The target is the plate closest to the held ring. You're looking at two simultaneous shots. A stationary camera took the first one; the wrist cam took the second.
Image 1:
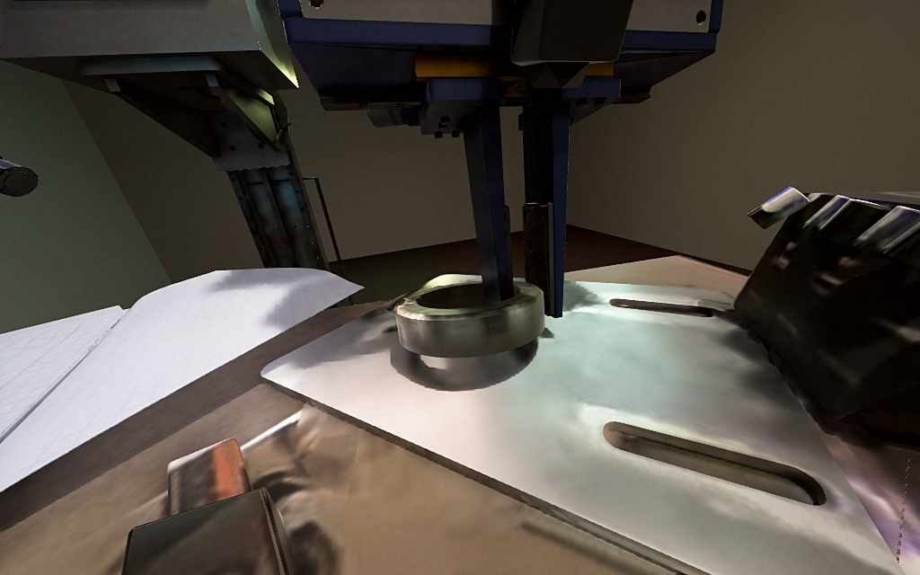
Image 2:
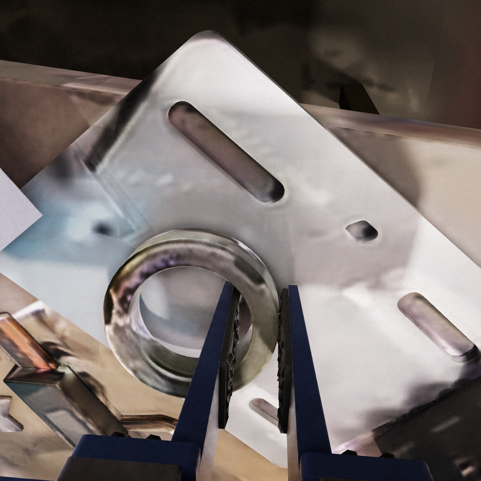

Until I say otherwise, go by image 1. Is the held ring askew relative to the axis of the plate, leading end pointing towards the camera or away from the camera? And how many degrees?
12 degrees towards

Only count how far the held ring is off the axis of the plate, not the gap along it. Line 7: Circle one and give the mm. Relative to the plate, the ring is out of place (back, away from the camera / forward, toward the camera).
Forward, toward the camera, 8.6 mm

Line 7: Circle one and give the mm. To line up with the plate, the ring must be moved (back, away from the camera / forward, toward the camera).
Back, away from the camera, 8.6 mm

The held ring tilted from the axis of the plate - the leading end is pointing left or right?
right

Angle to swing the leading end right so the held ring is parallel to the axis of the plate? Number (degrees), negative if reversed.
-2
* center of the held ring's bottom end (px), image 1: x=471, y=326
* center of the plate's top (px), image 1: x=519, y=329
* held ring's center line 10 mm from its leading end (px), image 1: x=468, y=305
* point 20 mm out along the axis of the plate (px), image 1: x=518, y=294
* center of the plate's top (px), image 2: x=258, y=298
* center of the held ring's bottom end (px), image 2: x=196, y=307
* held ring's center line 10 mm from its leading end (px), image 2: x=191, y=318
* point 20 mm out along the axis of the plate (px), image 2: x=254, y=329
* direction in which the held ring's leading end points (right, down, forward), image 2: [0.07, -0.31, 0.95]
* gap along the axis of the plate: 8.7 mm
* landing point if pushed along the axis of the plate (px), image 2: x=200, y=294
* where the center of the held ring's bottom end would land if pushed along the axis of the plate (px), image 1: x=472, y=341
